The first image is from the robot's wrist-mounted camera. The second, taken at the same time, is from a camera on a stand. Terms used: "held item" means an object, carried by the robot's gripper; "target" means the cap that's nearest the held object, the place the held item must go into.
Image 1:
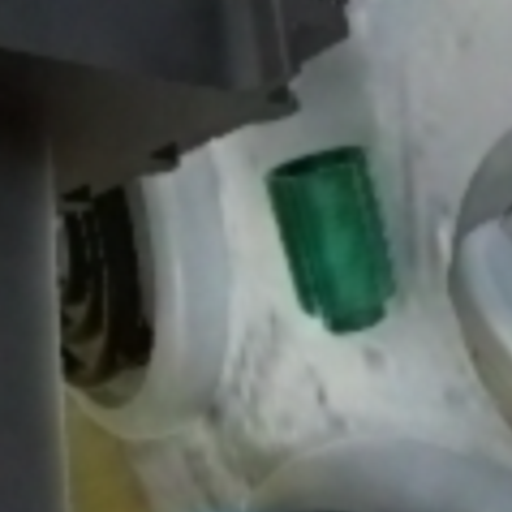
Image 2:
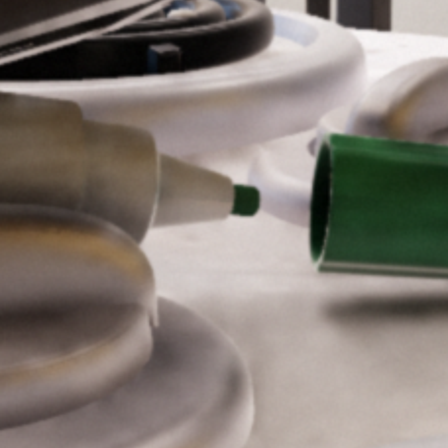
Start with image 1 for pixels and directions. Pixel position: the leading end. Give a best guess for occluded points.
(291, 114)
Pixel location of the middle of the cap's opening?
(316, 161)
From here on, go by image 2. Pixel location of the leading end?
(256, 202)
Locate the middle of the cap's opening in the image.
(320, 202)
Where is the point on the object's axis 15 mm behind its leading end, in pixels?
(129, 187)
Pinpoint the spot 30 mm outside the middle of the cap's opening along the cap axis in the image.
(62, 181)
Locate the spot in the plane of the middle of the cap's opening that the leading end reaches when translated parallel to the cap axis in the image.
(323, 207)
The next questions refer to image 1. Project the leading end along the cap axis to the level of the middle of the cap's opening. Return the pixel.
(303, 161)
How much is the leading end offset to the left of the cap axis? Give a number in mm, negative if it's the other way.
2
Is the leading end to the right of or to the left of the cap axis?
Left
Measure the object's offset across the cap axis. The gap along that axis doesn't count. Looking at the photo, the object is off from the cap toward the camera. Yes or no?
No
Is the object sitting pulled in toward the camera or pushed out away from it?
Pushed out away from the camera, 2 mm.
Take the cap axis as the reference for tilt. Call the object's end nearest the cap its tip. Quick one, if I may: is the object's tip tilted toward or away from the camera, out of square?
Toward
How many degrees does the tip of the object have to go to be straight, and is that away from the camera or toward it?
8°, away from the camera
